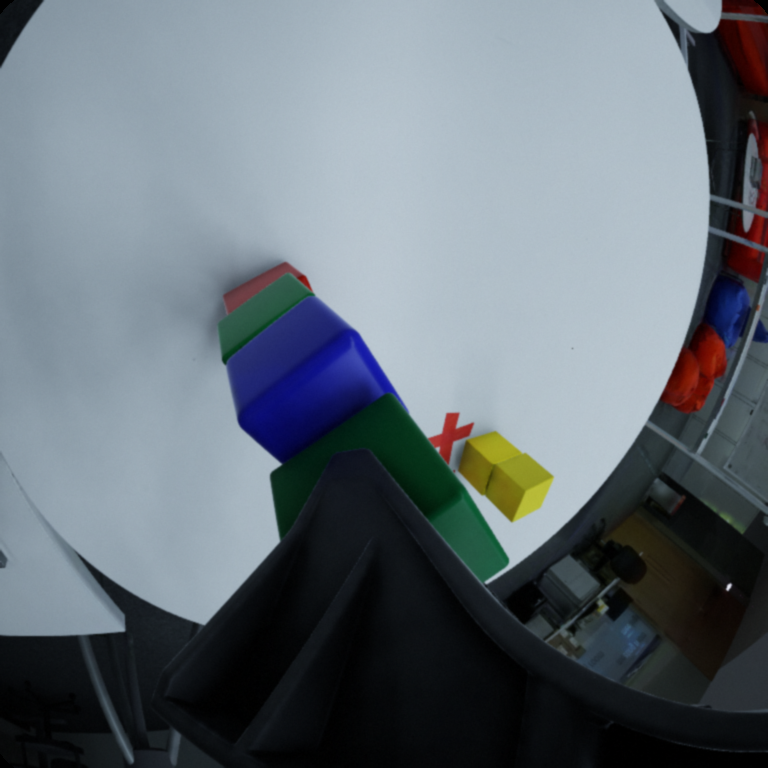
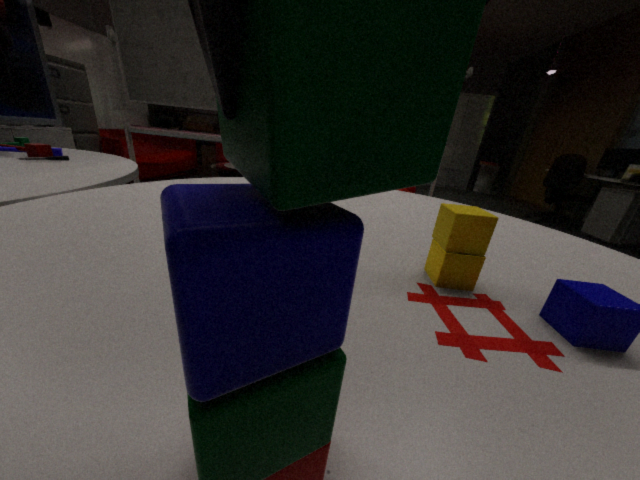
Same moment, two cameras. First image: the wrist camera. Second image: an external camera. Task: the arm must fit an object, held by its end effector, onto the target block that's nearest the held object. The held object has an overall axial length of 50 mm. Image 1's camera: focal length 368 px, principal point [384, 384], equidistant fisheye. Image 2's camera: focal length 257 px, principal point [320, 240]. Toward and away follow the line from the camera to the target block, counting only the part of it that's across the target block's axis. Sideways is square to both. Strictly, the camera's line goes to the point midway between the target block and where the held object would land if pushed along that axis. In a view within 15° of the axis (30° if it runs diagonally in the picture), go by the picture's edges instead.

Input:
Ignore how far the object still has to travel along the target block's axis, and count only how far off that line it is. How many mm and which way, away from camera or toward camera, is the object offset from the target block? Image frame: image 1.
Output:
20.1 mm away from the camera.

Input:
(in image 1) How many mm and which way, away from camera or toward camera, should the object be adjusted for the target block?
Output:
20.1 mm toward the camera.

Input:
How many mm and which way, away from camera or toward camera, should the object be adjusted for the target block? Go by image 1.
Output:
20.1 mm toward the camera.

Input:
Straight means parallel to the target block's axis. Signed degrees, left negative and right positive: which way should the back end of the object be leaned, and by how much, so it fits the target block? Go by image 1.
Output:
+6°

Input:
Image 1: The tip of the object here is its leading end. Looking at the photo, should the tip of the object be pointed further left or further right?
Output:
It should be pointed further left.

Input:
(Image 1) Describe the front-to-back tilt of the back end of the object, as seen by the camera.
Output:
Leaning toward the camera

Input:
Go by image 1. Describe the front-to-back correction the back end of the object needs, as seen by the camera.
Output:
Leaning away from the camera

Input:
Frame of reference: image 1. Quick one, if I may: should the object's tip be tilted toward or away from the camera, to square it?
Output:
Toward
